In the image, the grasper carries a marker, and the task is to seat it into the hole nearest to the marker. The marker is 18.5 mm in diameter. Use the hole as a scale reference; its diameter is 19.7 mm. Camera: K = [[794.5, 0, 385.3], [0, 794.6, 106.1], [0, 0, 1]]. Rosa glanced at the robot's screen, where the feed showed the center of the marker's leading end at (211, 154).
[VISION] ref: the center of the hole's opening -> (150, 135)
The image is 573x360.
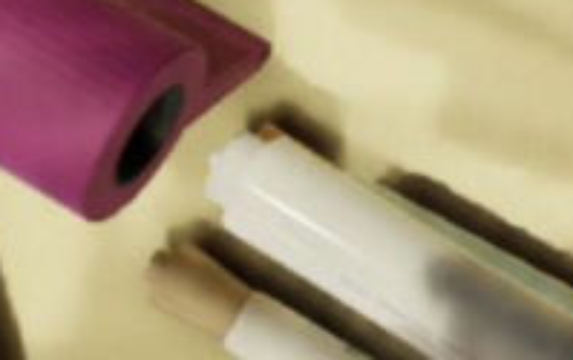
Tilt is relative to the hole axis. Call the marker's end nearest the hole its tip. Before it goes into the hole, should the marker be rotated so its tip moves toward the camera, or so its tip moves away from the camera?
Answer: It should be rotated so its tip moves toward the camera.

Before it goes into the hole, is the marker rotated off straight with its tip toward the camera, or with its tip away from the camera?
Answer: It's rotated with its tip away from the camera.

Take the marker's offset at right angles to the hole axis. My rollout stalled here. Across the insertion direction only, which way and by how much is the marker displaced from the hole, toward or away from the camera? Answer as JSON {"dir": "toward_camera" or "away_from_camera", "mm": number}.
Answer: {"dir": "toward_camera", "mm": 6.7}

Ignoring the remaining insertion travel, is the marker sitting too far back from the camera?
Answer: No.
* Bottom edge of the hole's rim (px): (121, 181)
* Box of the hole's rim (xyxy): [116, 88, 182, 181]
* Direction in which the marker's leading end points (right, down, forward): [-0.85, -0.49, 0.22]
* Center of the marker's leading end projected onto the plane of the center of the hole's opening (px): (148, 117)
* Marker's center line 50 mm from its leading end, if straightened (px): (462, 300)
